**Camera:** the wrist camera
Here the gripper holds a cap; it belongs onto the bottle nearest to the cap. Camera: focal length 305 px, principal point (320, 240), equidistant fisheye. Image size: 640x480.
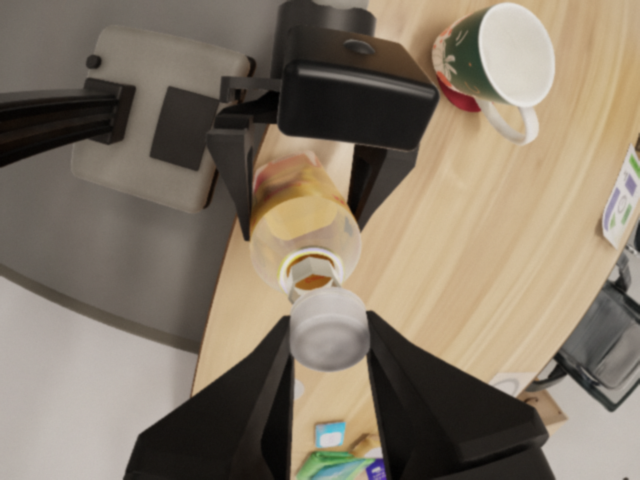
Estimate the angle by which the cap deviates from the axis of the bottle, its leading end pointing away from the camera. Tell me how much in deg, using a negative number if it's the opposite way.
+1

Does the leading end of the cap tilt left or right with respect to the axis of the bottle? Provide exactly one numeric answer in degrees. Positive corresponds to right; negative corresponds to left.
+7

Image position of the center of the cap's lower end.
(328, 318)

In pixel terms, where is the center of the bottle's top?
(315, 294)

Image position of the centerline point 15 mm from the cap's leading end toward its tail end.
(330, 345)

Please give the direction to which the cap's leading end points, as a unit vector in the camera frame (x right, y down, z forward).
[-0.02, -0.42, 0.91]

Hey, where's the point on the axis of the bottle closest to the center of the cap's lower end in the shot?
(321, 319)

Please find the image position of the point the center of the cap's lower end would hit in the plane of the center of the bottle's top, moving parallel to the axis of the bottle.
(322, 293)

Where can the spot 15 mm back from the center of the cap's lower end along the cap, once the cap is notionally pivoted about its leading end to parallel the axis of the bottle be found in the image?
(335, 345)
